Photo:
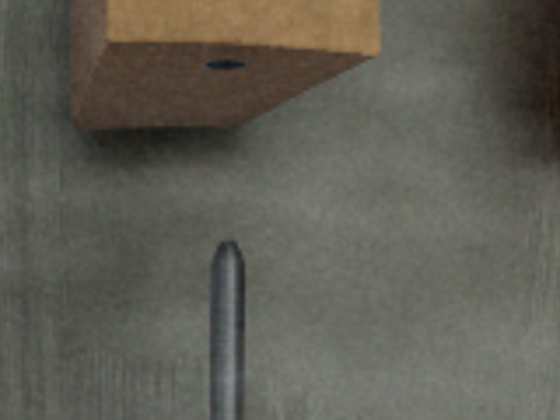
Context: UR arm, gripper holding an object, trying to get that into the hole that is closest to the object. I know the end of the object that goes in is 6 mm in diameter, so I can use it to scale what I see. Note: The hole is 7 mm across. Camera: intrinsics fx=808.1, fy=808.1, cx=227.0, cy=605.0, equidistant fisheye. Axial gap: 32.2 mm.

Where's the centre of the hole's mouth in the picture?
(225, 65)

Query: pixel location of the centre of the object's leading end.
(228, 241)

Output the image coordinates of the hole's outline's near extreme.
(225, 60)

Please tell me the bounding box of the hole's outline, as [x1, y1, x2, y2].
[205, 60, 246, 69]

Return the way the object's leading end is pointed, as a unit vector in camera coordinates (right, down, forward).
[0.01, -0.97, -0.25]

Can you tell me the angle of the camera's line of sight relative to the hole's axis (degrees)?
76.9 degrees

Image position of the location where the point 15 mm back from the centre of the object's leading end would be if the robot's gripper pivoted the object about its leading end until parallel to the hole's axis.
(229, 324)

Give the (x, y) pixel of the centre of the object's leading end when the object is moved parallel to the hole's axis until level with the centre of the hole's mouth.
(225, 65)

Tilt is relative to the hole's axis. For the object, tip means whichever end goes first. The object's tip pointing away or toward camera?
away

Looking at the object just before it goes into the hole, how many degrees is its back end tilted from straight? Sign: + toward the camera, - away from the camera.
+10.8°

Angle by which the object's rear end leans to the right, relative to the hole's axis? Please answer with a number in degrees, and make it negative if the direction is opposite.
-1.4

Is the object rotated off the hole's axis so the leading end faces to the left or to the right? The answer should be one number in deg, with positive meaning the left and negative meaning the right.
-1.4

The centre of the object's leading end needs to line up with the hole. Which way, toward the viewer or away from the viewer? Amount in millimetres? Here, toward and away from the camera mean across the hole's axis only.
Can't tell exactly from this view: somewhere between 3.0 mm toward and 9.0 mm away. A closer look or another angle would help.
